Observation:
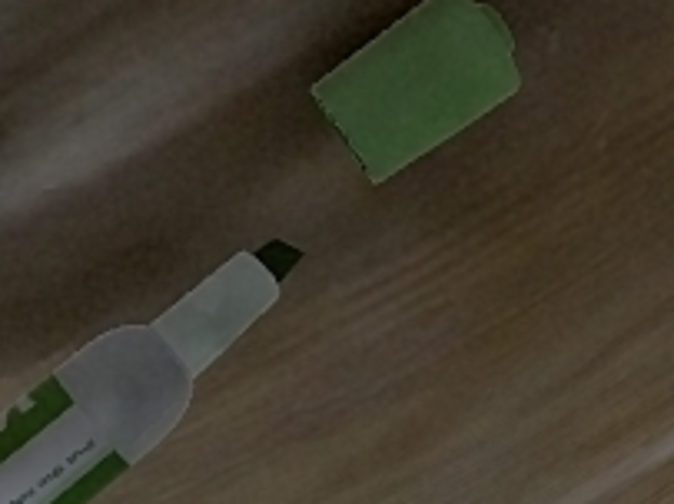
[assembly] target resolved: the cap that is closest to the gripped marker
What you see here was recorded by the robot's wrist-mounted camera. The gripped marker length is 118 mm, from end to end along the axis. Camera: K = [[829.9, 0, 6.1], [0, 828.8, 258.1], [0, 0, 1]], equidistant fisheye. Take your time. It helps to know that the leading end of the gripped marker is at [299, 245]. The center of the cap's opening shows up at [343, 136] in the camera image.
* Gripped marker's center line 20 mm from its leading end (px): [190, 342]
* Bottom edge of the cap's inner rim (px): [371, 178]
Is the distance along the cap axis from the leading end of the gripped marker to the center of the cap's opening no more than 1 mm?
No
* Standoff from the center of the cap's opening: 13.2 mm
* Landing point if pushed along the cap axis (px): [379, 191]
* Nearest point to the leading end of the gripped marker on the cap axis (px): [264, 191]
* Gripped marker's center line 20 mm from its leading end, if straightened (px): [180, 323]
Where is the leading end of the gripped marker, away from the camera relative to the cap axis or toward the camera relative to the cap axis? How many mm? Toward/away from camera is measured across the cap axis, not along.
Can't tell exactly from this view: probably between 9.0 mm toward and 21.0 mm away. I'd look again from closer, or from another side.
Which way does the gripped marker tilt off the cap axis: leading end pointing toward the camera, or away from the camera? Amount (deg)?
20° away
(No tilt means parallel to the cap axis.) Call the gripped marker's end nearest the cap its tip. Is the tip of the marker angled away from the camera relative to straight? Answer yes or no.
yes
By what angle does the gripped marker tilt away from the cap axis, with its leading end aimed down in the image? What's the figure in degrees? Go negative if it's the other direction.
-7
